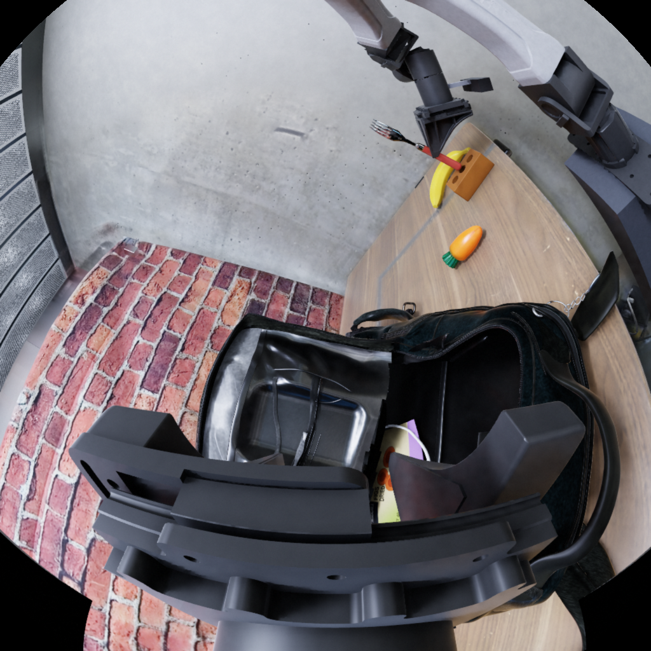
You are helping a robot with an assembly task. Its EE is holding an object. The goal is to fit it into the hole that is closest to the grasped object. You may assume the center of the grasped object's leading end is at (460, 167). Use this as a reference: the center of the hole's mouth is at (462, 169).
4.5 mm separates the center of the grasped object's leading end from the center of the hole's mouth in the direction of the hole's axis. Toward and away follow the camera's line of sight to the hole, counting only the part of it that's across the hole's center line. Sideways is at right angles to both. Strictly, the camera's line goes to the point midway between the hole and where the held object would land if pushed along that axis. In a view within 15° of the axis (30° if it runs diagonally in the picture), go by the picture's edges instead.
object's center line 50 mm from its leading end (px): (439, 156)
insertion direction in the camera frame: [0.90, 0.34, 0.25]
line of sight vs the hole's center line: 66 deg
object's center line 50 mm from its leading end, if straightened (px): (441, 154)
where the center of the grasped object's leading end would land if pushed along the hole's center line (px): (462, 169)
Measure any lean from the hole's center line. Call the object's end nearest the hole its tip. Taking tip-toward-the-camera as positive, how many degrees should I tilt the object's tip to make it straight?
-5 degrees
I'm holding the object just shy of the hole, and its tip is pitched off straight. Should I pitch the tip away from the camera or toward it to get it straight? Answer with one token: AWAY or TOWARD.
AWAY
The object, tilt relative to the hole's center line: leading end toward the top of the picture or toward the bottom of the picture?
up
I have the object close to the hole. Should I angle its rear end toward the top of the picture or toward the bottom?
Top
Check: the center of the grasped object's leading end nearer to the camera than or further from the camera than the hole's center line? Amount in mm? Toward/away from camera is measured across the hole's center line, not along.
Hard to tell from this view: probably between 11.0 mm nearer and 9.0 mm further. I'd look again from closer, or from another side.
